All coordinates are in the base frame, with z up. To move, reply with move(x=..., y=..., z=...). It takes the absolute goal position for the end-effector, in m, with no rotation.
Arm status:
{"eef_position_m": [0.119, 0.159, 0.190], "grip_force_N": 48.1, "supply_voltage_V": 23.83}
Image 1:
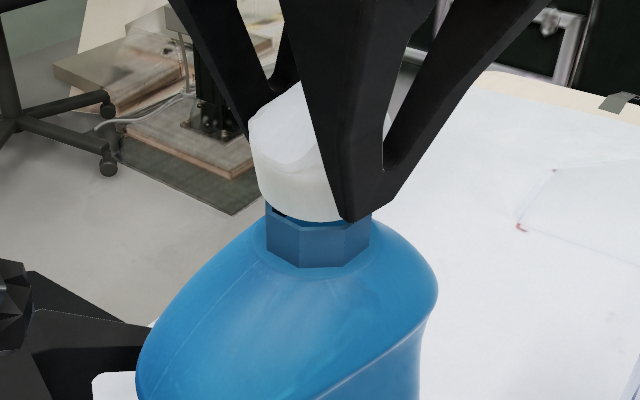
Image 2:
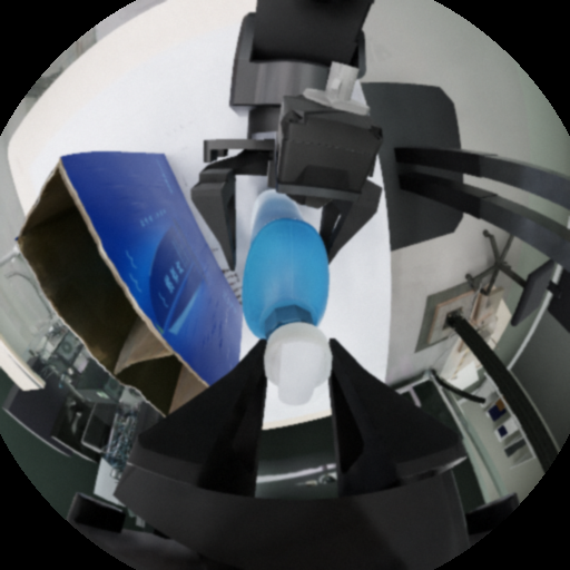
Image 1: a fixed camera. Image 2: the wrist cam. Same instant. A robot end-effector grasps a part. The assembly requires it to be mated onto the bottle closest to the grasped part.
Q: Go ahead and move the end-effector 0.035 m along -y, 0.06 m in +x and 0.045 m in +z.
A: move(x=0.179, y=0.124, z=0.235)

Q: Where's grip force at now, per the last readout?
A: 48.1 N
